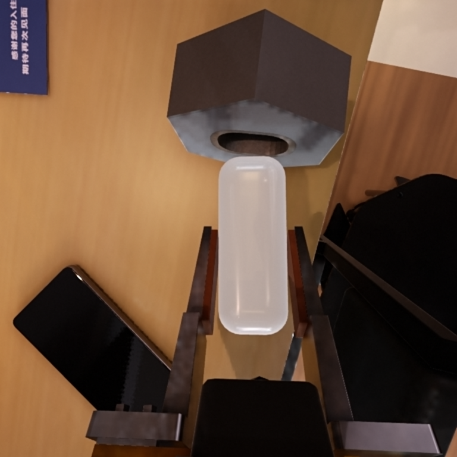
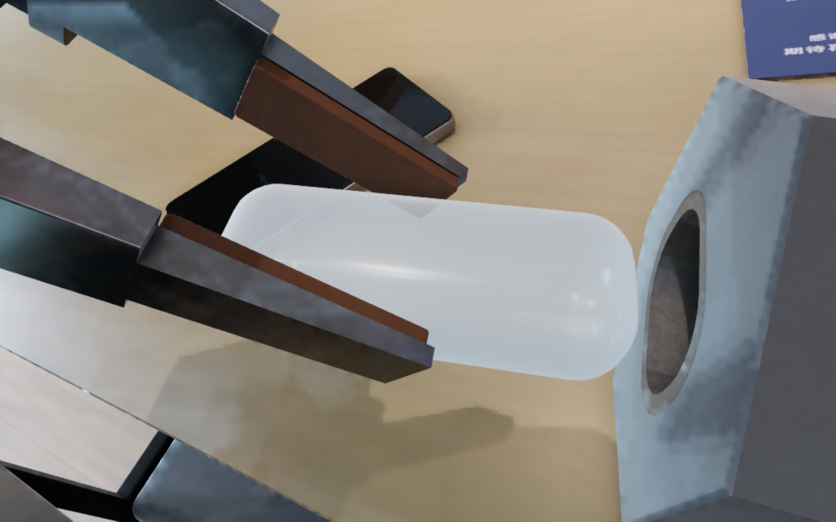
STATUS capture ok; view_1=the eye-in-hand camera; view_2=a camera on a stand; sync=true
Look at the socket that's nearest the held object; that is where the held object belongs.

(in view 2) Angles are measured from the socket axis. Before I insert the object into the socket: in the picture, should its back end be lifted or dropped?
Lifted
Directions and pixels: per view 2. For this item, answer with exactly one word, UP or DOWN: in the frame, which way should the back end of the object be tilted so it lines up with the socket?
UP
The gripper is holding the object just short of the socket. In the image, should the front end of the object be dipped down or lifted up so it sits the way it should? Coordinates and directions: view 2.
down
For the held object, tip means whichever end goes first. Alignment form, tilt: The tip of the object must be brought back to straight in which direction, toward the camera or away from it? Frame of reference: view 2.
The tip must be brought back 4° toward the camera.
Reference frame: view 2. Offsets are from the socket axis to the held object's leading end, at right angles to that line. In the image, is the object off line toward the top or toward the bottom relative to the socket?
Toward the bottom
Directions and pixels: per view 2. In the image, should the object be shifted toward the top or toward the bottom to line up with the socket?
Toward the top
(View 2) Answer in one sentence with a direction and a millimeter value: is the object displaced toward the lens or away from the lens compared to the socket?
It is displaced 2.6 mm away from the lens.
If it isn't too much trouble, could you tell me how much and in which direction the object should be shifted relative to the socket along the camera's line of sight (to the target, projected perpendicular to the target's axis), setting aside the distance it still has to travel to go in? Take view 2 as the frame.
2.6 mm toward the camera
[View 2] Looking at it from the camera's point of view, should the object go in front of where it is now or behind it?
front
